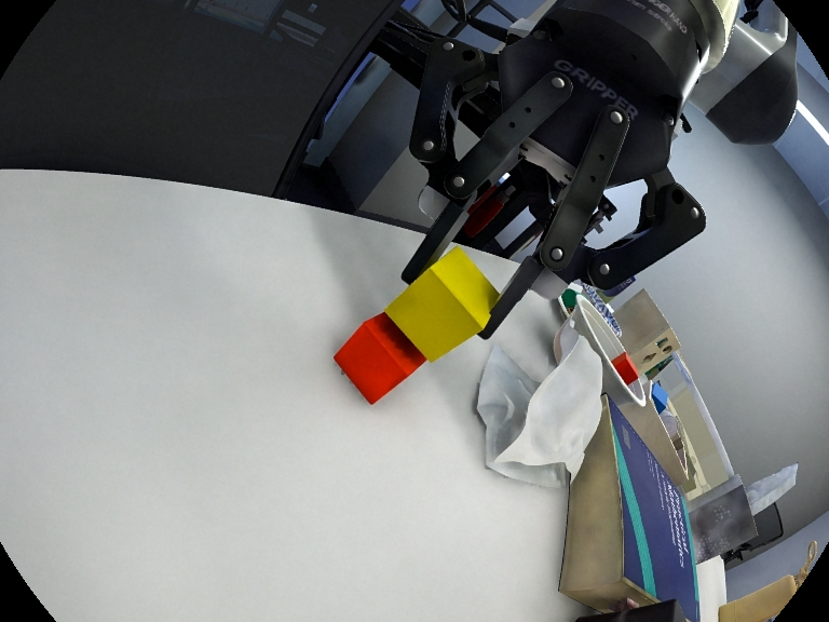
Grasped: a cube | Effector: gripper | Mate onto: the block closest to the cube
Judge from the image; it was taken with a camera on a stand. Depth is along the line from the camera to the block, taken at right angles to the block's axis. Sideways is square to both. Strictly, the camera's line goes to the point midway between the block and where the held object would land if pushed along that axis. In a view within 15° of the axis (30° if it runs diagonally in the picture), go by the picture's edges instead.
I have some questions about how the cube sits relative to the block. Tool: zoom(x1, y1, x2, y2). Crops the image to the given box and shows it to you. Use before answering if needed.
zoom(330, 270, 500, 440)
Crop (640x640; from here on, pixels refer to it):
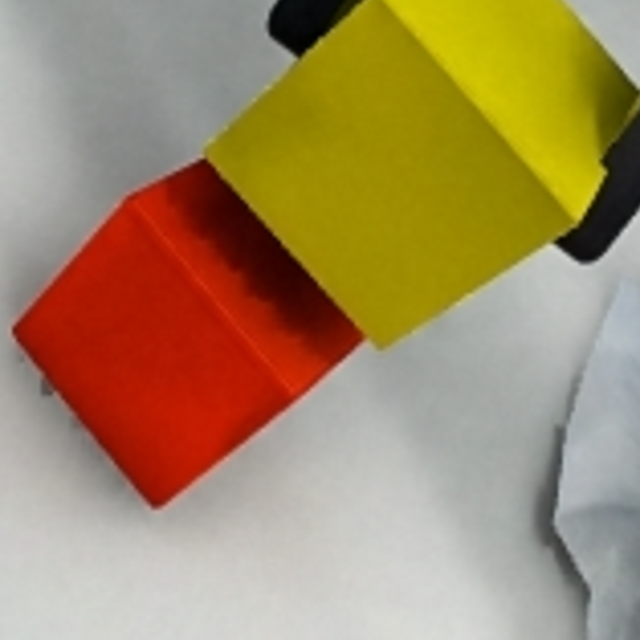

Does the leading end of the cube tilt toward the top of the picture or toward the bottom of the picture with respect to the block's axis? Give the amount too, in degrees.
Up, 3°

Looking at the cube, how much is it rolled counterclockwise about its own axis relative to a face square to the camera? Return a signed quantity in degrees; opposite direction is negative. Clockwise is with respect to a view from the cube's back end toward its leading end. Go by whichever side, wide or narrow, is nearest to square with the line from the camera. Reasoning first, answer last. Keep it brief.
Across its leading end, its midline runs from [264, 97] to [430, 283]
Square to the camera, that would run from [270, 93] to [425, 289]
So it's rolled about 6° counterclockwise
=> 6

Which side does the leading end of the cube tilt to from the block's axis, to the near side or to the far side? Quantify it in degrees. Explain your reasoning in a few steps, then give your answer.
If it were straight, the cube would be seen about 58° from end-on
It's seen about 52° from end-on
Its back end leans 58 - 52 = 6° to the near side, so its leading end points to the far side
=> Far side, 6°

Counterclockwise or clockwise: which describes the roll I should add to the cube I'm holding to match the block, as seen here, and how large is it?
Clockwise, 8°.

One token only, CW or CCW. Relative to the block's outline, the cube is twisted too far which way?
CCW

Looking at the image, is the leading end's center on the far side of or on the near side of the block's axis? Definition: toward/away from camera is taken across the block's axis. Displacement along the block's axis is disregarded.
Far side

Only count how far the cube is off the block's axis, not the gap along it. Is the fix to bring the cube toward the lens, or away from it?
Toward the lens, 3.8 mm.

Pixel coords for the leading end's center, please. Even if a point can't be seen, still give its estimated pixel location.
[348, 191]

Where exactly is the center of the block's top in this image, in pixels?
[278, 251]

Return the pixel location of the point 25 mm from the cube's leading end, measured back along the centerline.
[496, 74]

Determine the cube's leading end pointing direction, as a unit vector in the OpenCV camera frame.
[-0.61, 0.51, 0.61]

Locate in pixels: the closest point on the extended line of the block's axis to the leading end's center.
[333, 201]

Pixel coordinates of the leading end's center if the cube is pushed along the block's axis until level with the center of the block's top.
[293, 241]
